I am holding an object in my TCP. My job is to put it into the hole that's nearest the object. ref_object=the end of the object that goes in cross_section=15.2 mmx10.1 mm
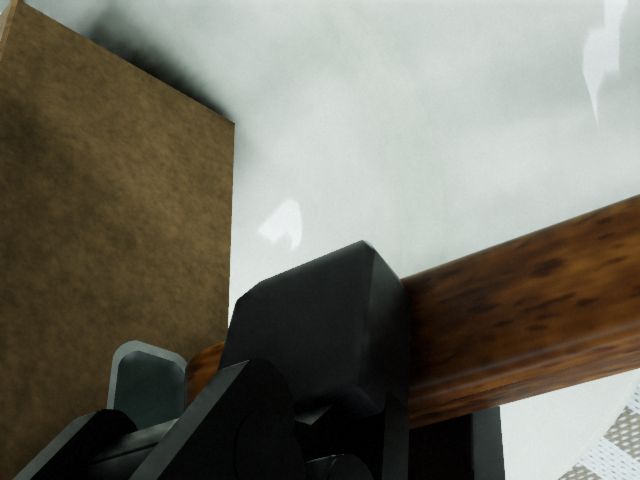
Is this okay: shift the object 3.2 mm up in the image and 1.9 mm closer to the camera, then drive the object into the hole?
No. Swing the object's back end 7° up in the image and 8° closer to the camera, pivoting on its leading end. Turn it 4° clockwise, as seen from its back end. Then make that move, and push it straight in.
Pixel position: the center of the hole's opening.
[151, 412]
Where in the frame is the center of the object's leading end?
[198, 417]
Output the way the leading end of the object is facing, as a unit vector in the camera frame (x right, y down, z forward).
[-0.81, 0.34, 0.49]
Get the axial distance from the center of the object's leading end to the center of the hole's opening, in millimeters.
5.8 mm
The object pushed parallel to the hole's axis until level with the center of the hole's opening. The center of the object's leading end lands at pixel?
[172, 429]
